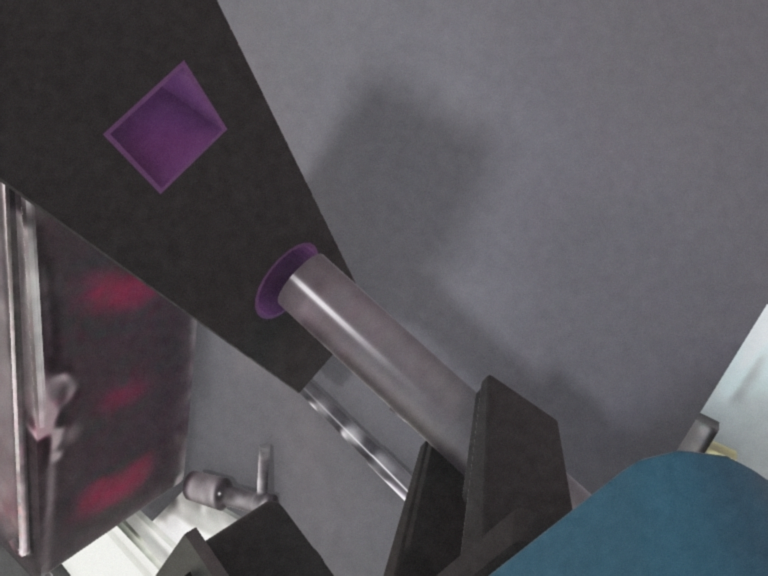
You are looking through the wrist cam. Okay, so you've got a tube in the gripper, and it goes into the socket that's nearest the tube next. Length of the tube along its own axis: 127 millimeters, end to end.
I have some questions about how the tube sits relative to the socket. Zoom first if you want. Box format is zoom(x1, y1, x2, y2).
zoom(210, 220, 480, 490)
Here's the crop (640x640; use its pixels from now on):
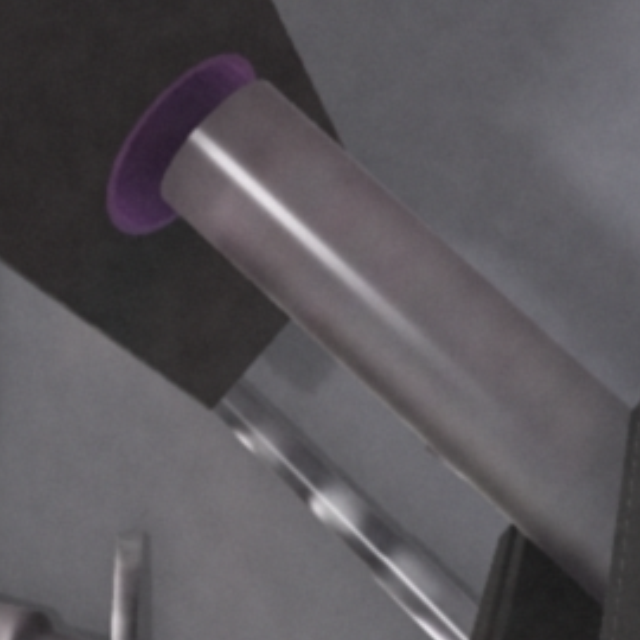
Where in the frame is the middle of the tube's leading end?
(207, 133)
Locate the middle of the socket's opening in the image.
(185, 146)
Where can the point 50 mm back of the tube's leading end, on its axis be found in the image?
(498, 398)
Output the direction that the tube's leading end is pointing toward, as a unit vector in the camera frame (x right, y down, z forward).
[-0.74, -0.65, 0.16]
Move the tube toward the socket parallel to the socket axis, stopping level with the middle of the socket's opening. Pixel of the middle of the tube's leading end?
(193, 121)
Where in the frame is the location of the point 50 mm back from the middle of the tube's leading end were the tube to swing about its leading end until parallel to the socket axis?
(509, 372)
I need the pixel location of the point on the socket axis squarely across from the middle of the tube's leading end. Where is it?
(200, 158)
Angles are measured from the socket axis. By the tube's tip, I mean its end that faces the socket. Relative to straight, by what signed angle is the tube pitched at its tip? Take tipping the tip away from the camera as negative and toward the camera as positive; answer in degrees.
+11°
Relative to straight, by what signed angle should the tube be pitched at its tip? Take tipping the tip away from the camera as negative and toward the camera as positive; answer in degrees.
-11°
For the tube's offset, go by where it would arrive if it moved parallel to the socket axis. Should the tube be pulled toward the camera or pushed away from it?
pushed
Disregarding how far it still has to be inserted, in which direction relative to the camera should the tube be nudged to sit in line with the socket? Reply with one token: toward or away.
away
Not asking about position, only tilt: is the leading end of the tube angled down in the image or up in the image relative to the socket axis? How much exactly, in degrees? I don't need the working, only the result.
up, 4 degrees
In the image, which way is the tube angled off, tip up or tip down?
Tip up
